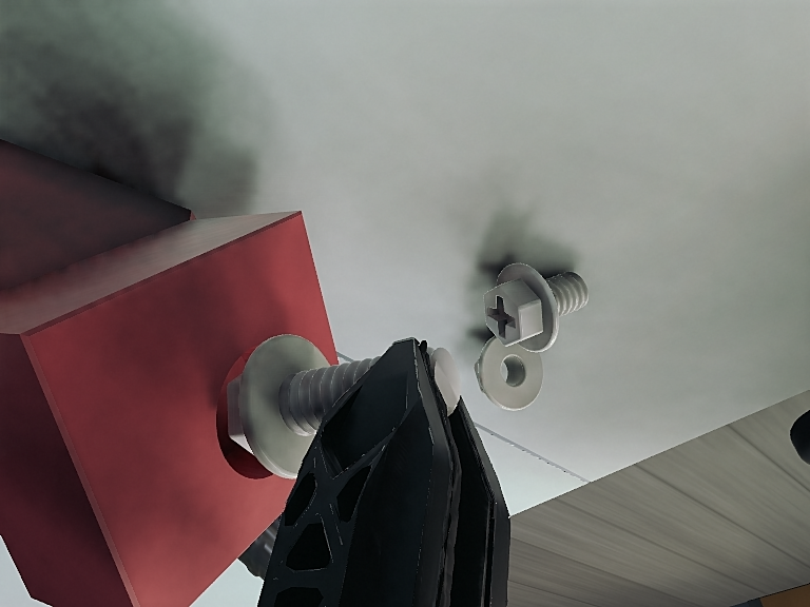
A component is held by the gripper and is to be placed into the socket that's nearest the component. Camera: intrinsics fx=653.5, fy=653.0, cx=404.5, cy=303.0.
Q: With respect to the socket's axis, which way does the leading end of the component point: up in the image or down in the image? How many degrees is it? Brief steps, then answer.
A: Leading end at (257, 411)
50 mm back along its center line: (431, 382)
If it were straight, that would be at (435, 432)
The difference has a component of 48.6 px up in the image
At about 4.81 px/mm, that's 48.6 / 4.81 = 10.1 mm
Its tail end leans asin(10.1 / 50) = 12° that way, so its leading end points down in the image
Answer: down, 12°
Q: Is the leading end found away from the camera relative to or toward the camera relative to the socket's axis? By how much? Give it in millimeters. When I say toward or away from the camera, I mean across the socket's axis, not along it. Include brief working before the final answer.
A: Leading end at (257, 411), socket at (267, 410)
Gap along the axis ≈ 5.7 mm
Pushed straight in, it lands at (240, 409)
Its miss has a component of 26.7 px toward the camera
Scale that way ≈ 2.68 px/mm
Offset = 26.7 / 2.68 = 10.0 mm
Answer: toward, 10.0 mm
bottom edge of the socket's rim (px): (256, 479)
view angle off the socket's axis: 48°
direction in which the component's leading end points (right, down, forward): [-0.85, 0.20, 0.49]
